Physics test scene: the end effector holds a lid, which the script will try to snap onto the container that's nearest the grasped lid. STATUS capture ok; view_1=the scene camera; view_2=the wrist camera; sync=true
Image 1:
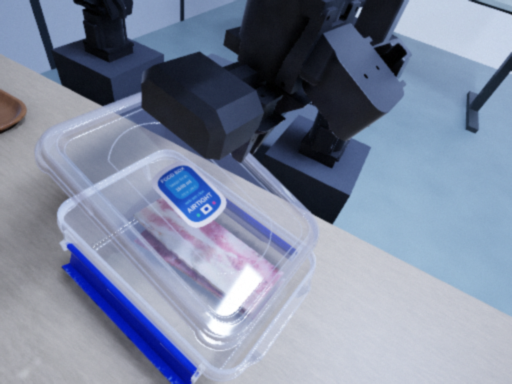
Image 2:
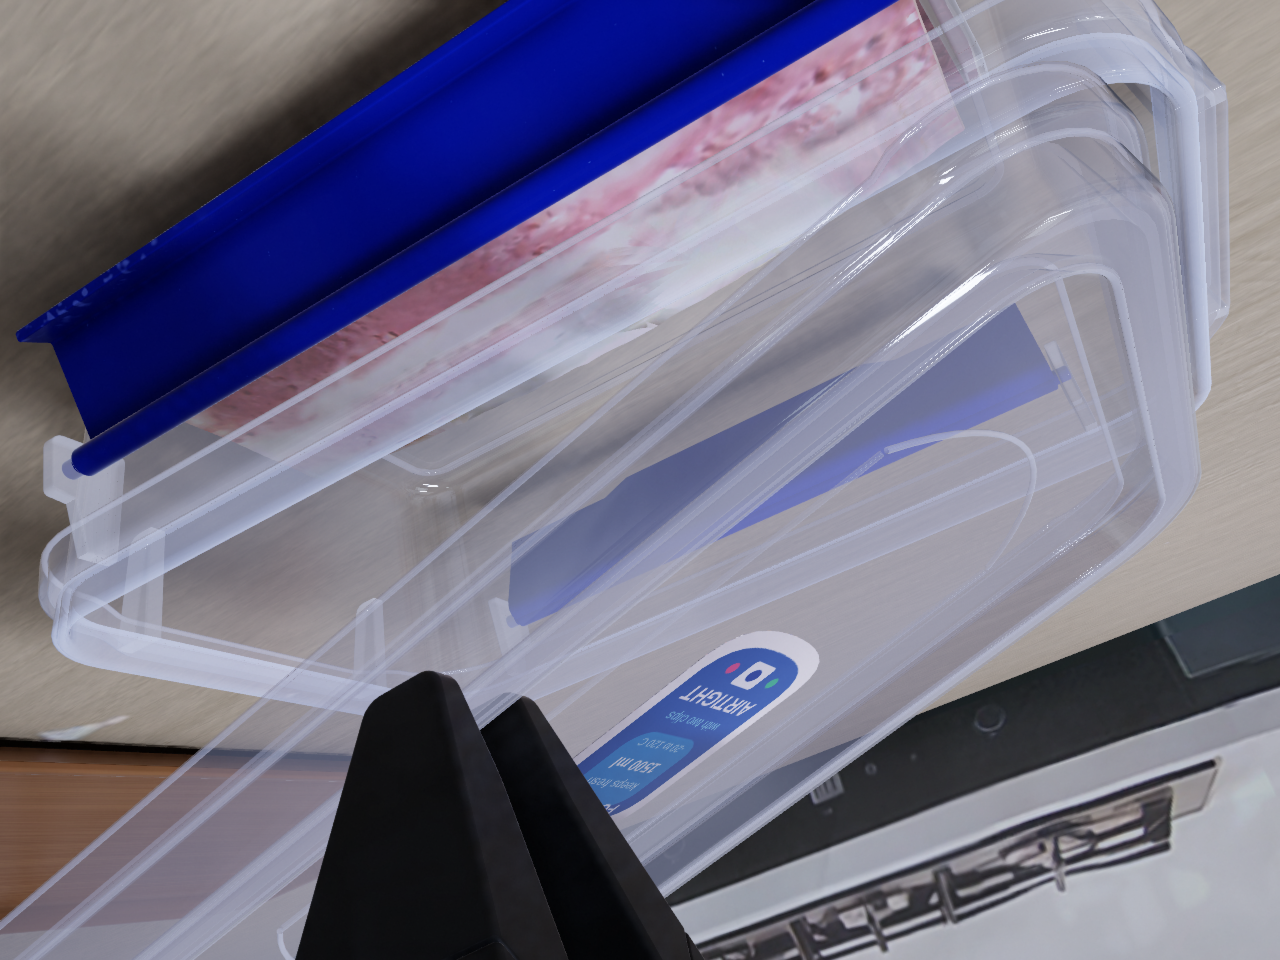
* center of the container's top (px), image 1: (190, 233)
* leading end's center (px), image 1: (191, 197)
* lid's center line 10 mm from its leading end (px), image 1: (194, 191)
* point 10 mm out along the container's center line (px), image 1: (190, 227)
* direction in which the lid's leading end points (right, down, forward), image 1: [-0.38, 0.49, 0.78]
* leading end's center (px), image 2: (637, 682)
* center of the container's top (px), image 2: (672, 522)
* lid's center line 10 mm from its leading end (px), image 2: (664, 730)
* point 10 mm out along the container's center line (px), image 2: (686, 569)
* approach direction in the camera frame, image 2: [-0.24, -0.86, 0.44]
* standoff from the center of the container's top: 30 mm
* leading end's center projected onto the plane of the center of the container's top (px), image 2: (598, 529)
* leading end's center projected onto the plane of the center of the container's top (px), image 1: (190, 219)
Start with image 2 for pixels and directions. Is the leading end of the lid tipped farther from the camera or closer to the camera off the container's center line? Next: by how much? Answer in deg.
6° farther
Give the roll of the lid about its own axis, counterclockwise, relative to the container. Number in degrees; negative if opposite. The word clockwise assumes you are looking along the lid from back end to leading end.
0
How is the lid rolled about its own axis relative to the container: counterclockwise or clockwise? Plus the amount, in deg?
0°
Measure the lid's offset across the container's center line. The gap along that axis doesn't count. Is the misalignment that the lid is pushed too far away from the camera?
No
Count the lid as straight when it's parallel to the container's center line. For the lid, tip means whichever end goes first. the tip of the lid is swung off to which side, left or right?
left
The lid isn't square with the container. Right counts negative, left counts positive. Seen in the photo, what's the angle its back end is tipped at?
-15°
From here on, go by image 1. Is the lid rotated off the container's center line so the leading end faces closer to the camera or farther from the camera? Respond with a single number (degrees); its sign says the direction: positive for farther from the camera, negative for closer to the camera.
11
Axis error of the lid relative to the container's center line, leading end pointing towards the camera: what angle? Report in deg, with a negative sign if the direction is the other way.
-11
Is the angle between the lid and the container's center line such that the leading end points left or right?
left
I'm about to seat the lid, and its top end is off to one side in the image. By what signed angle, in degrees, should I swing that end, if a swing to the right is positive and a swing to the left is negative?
-11°
